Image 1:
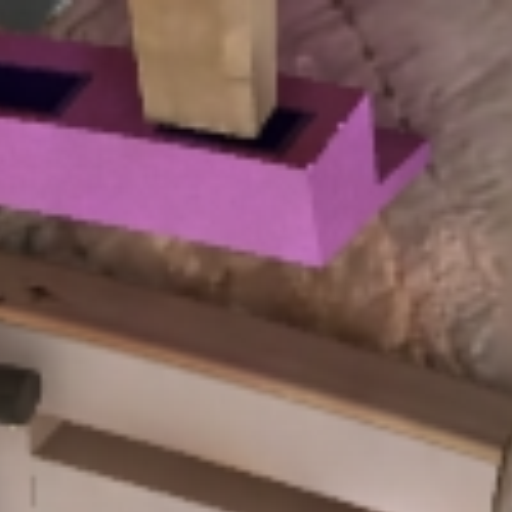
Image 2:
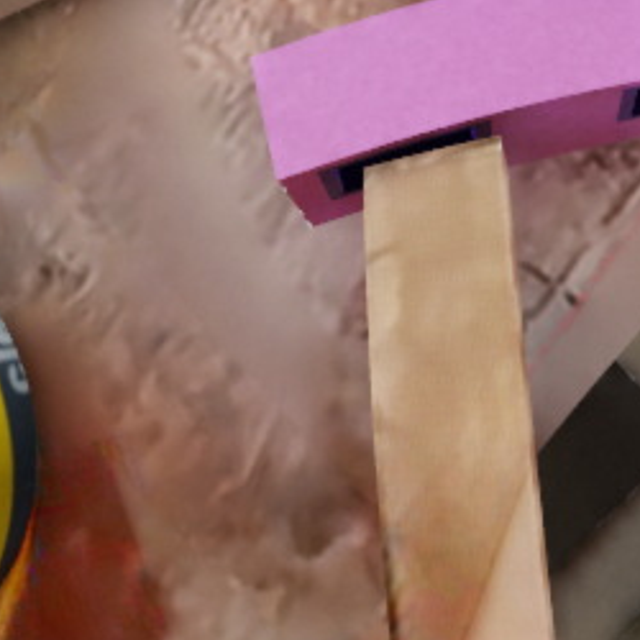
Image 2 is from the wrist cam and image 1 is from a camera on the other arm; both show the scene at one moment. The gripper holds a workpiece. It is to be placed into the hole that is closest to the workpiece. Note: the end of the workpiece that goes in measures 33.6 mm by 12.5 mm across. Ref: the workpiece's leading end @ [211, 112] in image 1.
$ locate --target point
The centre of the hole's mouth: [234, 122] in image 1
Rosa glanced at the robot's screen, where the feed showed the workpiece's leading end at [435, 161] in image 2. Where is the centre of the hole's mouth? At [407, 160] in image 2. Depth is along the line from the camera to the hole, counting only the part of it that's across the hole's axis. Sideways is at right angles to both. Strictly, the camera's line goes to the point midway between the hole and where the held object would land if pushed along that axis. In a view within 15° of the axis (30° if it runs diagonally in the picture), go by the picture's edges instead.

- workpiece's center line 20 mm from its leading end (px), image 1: [206, 68]
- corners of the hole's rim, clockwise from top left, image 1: [195, 94], [303, 114], [275, 151], [166, 131]
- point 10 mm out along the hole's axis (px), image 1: [230, 95]
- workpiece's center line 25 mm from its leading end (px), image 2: [441, 247]
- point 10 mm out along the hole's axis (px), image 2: [416, 193]
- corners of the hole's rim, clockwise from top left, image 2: [331, 170], [475, 126], [479, 153], [344, 193]
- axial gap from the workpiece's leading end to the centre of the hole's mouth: 3.2 mm
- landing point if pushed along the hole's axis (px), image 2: [432, 151]
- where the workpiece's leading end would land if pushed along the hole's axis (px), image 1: [212, 120]
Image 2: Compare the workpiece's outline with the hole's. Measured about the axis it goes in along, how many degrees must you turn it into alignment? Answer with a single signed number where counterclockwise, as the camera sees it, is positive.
-6 degrees
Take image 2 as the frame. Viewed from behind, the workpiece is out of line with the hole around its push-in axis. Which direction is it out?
Counterclockwise
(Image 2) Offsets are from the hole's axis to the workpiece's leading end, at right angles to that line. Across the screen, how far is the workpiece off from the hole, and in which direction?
6.5 mm to the right
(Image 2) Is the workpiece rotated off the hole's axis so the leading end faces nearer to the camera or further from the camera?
further
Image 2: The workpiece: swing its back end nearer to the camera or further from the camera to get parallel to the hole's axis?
further
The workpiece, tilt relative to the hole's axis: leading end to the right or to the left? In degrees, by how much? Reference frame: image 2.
10° right
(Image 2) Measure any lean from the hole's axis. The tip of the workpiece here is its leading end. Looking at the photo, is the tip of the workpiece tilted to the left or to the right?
To the right.
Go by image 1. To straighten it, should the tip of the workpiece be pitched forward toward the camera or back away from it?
The tip should be pitched forward toward the camera.
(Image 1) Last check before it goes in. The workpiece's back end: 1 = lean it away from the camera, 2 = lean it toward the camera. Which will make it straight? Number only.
1
